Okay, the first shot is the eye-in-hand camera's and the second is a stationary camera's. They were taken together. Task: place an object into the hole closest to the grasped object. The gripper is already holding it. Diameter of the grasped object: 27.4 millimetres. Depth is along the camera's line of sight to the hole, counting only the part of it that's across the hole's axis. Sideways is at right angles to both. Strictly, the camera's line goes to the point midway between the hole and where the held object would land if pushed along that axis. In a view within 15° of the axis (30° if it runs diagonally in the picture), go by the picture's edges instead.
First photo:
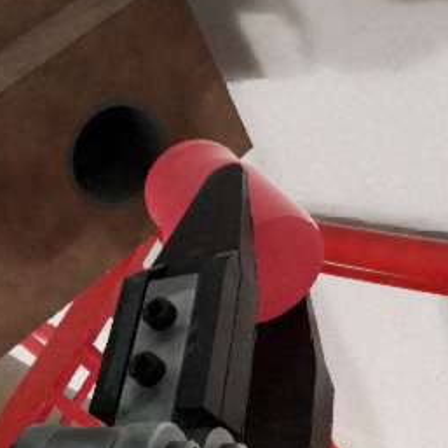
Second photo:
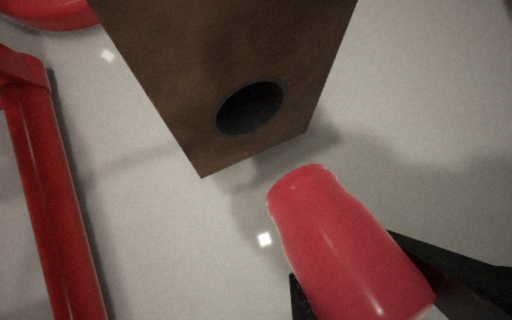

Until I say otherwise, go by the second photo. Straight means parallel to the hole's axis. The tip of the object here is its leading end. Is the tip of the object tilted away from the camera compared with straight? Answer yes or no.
yes
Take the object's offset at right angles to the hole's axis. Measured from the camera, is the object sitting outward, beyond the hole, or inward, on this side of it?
Outward
